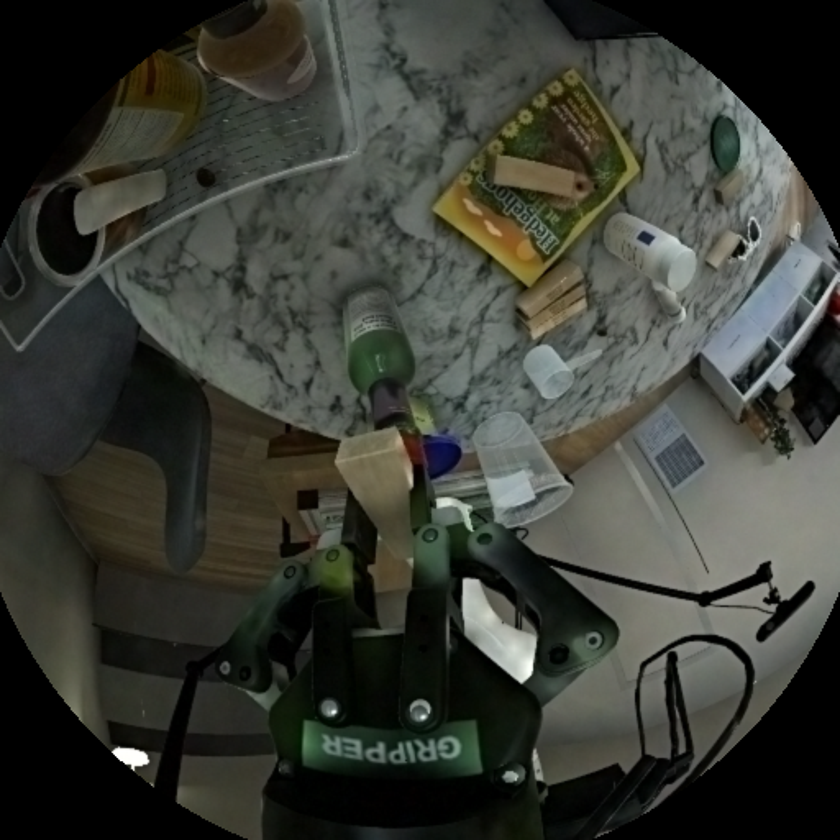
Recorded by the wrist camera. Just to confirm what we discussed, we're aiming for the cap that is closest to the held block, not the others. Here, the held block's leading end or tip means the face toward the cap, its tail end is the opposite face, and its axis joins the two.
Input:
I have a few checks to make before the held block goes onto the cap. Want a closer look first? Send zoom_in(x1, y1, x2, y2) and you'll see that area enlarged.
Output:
zoom_in(290, 420, 460, 590)
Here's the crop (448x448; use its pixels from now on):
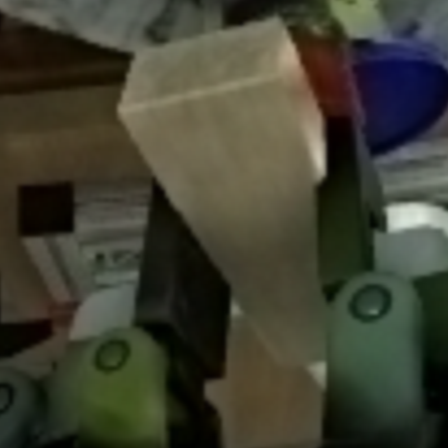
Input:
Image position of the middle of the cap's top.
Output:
[308, 136]
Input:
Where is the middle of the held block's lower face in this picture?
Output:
[280, 188]
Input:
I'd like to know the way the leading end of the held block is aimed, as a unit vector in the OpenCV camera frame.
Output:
[-0.04, -0.55, 0.83]
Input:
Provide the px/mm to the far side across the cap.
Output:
2.6
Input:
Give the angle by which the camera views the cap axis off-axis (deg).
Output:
59.0
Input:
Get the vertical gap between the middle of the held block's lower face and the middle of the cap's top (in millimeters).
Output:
12.5
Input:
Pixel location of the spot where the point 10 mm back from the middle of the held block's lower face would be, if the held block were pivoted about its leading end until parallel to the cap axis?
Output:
[291, 236]
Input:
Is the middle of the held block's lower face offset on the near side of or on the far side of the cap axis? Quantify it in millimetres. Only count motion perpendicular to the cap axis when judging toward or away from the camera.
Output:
4.7 mm to the near side
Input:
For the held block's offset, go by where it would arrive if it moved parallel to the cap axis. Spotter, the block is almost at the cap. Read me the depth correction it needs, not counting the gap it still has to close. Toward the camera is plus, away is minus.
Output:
-4.7 mm
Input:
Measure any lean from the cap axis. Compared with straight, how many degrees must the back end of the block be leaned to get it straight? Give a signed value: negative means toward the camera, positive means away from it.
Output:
+16.6°
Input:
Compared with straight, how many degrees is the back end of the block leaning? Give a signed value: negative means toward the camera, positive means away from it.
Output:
-16.6°
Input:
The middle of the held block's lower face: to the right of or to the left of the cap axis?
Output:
Left
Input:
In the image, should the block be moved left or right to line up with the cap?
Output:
Right
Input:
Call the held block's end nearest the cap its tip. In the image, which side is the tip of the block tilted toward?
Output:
Right
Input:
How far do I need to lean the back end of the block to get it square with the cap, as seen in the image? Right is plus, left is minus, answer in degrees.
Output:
9.1°
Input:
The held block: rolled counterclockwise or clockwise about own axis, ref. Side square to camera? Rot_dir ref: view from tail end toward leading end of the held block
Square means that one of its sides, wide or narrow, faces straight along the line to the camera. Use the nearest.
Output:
Counterclockwise
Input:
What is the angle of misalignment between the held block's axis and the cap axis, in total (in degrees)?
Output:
18.9
